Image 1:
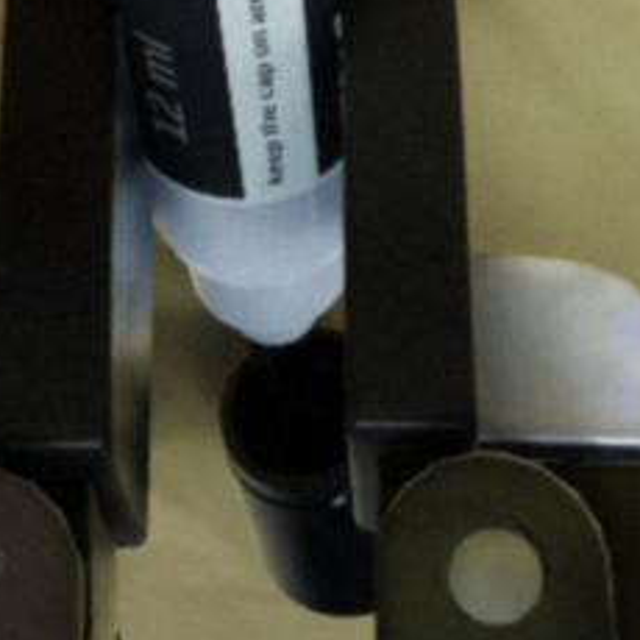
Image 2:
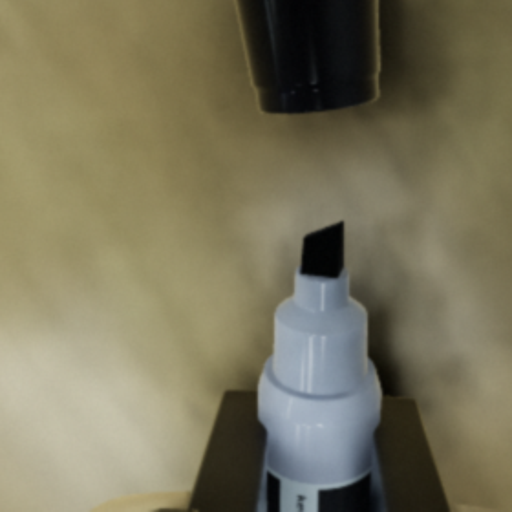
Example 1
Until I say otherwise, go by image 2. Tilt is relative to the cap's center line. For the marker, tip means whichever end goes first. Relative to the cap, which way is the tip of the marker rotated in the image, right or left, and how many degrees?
Right, 8 degrees
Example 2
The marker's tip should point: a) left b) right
a
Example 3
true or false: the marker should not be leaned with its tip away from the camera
false
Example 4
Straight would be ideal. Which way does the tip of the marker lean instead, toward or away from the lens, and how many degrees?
Toward the lens, 3°
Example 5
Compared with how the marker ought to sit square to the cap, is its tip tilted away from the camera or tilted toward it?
Toward it
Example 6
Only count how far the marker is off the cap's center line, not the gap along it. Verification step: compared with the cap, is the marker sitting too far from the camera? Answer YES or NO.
NO
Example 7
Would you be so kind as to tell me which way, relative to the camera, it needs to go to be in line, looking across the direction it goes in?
Away from the camera
